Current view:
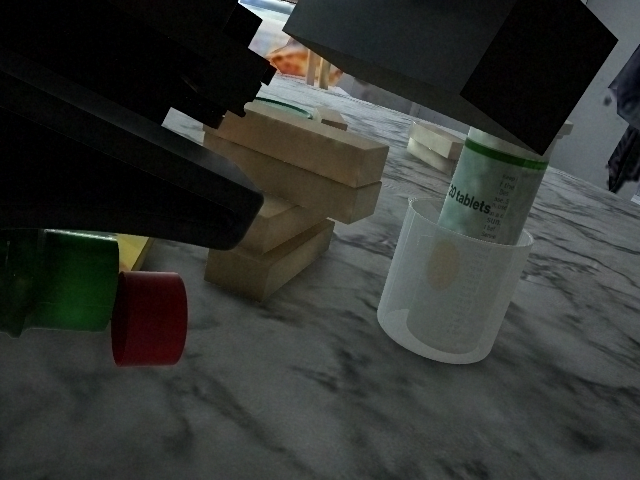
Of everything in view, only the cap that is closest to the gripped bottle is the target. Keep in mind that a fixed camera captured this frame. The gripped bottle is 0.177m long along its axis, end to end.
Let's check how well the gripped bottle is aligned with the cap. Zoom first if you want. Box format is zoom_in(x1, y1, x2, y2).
zoom_in(0, 150, 270, 420)
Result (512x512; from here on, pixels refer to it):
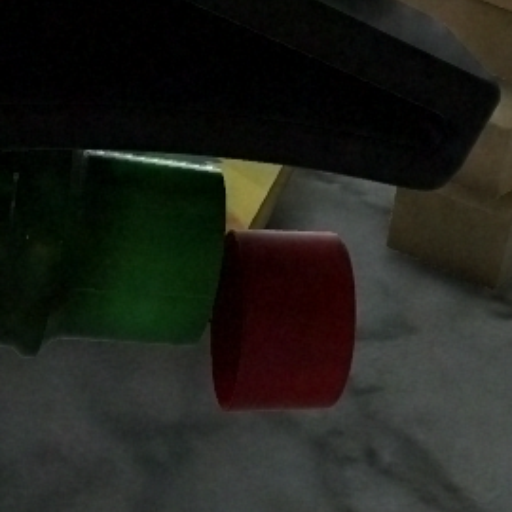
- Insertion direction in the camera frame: [0.88, 0.05, 0.47]
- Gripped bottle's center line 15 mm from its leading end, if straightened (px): [69, 253]
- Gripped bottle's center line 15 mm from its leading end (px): [70, 242]
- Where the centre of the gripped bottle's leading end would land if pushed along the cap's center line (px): [236, 256]

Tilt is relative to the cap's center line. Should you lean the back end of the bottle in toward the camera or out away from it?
away

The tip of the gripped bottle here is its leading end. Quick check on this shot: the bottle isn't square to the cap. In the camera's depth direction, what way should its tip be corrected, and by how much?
Toward the camera, 3°
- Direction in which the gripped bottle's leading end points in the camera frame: [0.86, 0.14, 0.50]
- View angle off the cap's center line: 80°
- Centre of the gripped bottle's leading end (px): [202, 255]
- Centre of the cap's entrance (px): [226, 320]

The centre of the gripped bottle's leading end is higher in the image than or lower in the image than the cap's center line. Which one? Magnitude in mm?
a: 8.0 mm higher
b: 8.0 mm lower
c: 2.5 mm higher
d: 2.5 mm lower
a

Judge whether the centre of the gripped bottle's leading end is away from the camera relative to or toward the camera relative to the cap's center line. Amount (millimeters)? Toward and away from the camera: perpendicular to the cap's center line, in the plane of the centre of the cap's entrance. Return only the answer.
5.3 mm toward

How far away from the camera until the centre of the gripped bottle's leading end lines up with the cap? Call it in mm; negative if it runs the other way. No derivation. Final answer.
5.3
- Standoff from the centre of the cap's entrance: 4.1 mm
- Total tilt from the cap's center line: 6°
